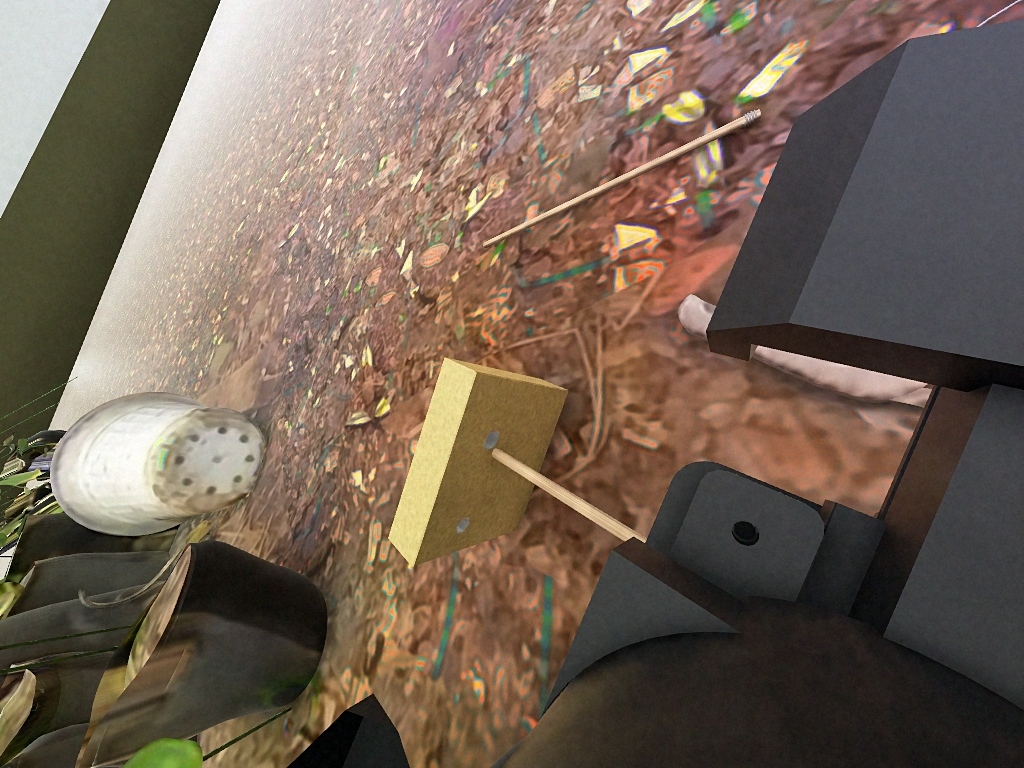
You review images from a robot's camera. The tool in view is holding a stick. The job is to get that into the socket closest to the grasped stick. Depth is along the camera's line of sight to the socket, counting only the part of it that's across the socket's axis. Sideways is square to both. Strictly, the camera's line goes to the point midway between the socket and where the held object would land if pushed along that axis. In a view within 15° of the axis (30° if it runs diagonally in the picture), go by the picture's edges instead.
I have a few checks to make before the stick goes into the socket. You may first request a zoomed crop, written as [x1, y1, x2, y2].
[450, 400, 550, 500]
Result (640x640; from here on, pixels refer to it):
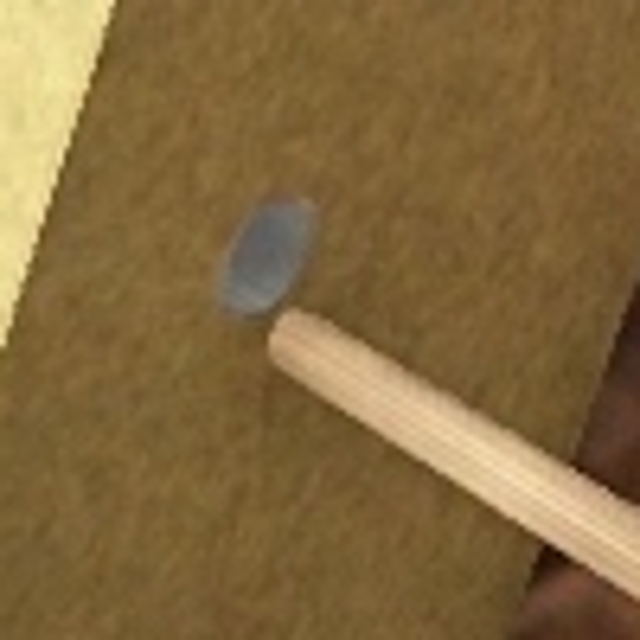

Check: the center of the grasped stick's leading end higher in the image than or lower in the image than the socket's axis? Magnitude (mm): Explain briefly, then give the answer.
Leading end at (285, 334), socket at (266, 258)
Gap along the axis ≈ 3.8 mm
Pushed straight in, it lands at (253, 313)
Its miss has a component of 54.0 px toward the bottom of the picture
Scale that way ≈ 12.46 px/mm
Offset = 54.0 / 12.46 = 4.3 mm
Final answer: Lower, 4.3 mm

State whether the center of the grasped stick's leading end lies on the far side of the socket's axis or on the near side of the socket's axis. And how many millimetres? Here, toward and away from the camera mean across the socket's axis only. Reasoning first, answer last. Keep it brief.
Leading end at (285, 334), socket at (266, 258)
Gap along the axis ≈ 3.8 mm
Pushed straight in, it lands at (253, 313)
Its miss has a component of 17.9 px to the far side
Scale that way ≈ 7.31 px/mm
Offset = 17.9 / 7.31 = 2.4 mm
Final answer: Far side, 2.4 mm

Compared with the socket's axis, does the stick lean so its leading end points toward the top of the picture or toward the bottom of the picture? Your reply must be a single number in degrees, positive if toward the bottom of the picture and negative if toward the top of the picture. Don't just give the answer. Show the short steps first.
Leading end at (285, 334)
30 mm back along its center line: (571, 512)
If it were straight, that would be at (571, 516)
The difference has a component of 4.1 px toward the top of the picture
At about 14.07 px/mm, that's 4.1 / 14.07 = 0.3 mm
Its tail end leans asin(0.3 / 30) = 1° that way, so its leading end points toward the bottom of the picture
Final answer: +1

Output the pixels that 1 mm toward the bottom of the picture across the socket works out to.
12.5

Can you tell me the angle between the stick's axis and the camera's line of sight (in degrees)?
54°

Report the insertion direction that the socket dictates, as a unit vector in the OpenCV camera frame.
[-0.72, -0.32, 0.62]
